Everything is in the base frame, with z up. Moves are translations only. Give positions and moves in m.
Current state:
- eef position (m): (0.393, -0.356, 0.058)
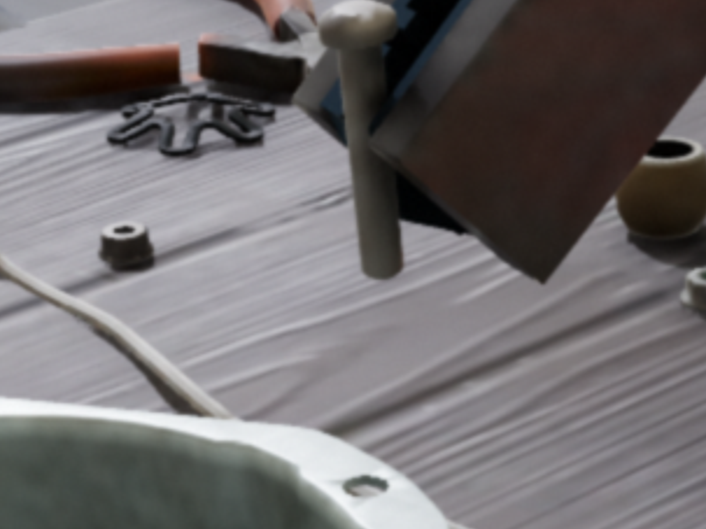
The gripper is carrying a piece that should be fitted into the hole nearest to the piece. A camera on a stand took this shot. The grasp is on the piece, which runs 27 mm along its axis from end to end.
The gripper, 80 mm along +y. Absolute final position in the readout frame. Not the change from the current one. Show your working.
Now at (0.393, -0.356, 0.058)
Move by (0.000, 0.080, 0.000)
x: 0.393 + 0.000 = 0.393
y: -0.356 + 0.080 = -0.276
z: 0.058 + 0.000 = 0.058
=> (0.393, -0.276, 0.058)
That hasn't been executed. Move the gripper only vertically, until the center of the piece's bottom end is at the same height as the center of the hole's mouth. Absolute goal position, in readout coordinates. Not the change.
(0.393, -0.356, 0.037)
